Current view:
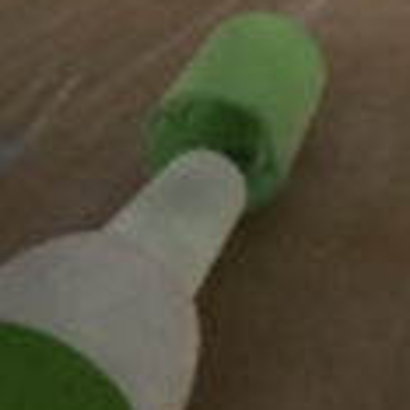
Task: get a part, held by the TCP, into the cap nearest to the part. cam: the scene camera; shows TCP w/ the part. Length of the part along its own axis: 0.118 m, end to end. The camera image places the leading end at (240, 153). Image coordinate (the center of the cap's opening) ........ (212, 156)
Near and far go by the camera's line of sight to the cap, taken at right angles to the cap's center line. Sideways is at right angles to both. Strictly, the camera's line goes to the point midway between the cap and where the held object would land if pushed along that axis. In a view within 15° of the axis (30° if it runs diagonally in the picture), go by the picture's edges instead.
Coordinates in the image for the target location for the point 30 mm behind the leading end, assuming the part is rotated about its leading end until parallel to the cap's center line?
(127, 371)
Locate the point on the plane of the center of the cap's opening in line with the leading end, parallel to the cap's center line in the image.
(244, 145)
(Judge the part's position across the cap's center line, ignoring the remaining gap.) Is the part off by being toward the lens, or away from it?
Toward the lens, 3.0 mm.
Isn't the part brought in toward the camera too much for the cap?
Yes
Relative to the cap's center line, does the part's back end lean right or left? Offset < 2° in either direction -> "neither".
left
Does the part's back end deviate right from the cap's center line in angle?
no
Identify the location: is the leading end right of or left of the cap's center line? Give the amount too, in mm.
right, 2.4 mm
